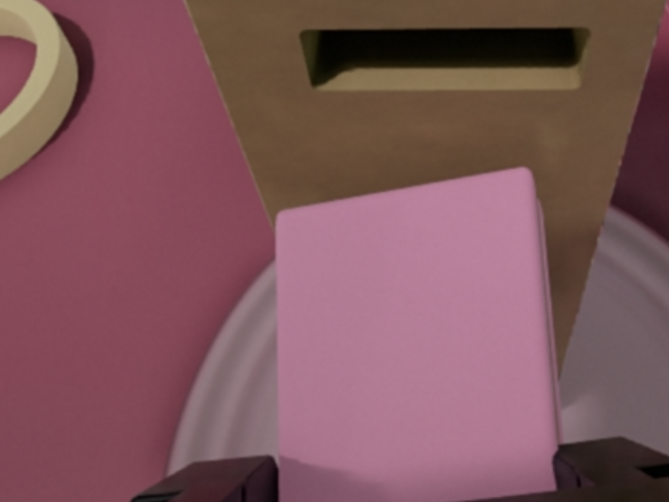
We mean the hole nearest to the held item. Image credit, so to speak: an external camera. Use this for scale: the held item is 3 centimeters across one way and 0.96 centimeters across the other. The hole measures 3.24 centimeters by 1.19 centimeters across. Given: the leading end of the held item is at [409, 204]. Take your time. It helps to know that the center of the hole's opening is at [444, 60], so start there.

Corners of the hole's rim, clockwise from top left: [297, 29], [592, 27], [580, 89], [312, 90]
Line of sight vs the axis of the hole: 54°
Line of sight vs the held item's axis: 62°
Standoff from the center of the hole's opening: 10.5 mm
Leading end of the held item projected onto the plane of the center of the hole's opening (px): [411, 125]
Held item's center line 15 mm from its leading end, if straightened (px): [405, 343]

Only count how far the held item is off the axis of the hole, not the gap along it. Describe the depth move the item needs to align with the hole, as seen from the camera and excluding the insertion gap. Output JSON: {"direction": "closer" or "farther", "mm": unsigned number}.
{"direction": "closer", "mm": 14.1}

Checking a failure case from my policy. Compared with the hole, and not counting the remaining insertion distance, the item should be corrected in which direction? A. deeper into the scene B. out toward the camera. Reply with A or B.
B

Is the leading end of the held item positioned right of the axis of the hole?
No

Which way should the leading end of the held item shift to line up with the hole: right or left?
Right

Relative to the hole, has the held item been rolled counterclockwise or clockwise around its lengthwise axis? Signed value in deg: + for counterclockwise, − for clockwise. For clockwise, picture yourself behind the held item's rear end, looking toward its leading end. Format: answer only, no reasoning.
11

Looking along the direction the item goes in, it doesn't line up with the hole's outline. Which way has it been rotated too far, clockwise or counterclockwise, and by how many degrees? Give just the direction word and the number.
counterclockwise 11

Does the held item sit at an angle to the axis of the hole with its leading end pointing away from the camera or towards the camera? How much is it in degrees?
Away, 2°

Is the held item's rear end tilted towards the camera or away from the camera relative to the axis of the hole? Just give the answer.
Towards

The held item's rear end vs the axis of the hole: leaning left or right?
Right

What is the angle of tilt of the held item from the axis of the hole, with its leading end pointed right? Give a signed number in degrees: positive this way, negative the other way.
-4
